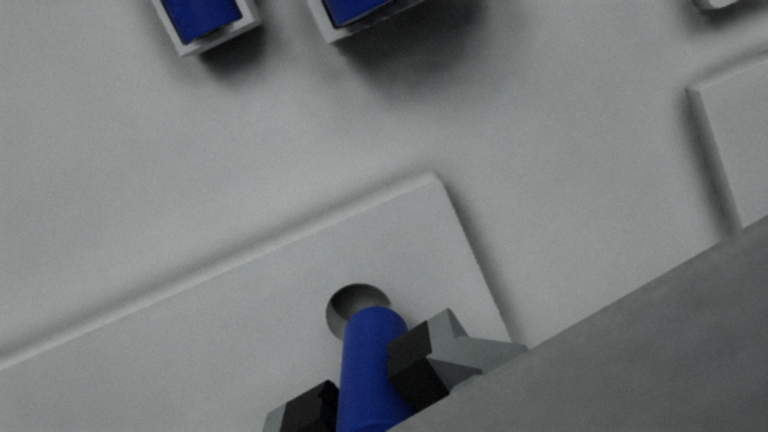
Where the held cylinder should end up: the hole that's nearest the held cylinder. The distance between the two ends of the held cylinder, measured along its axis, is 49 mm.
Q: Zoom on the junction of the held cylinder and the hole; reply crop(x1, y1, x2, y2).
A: crop(260, 212, 480, 432)
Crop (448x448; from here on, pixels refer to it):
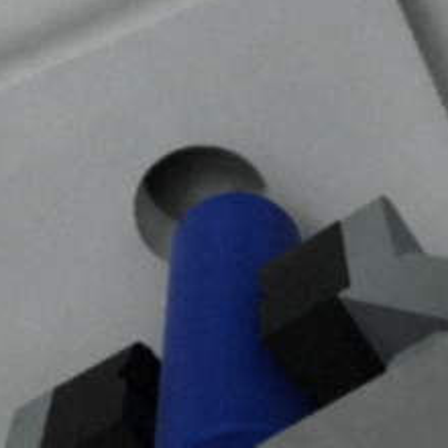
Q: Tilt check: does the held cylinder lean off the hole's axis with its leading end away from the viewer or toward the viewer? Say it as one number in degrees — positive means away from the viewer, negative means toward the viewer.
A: 0
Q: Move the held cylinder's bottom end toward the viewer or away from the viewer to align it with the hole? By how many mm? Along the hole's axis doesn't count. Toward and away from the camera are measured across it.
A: Toward, 2 mm
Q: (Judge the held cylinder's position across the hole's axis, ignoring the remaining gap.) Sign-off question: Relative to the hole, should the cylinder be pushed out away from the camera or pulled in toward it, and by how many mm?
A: In toward the camera, 2 mm
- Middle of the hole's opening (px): [203, 210]
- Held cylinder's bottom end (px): [236, 251]
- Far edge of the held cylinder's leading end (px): [235, 311]
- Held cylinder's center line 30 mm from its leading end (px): [239, 386]
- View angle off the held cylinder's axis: 26°
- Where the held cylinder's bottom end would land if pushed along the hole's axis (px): [236, 229]
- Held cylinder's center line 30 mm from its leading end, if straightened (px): [237, 385]
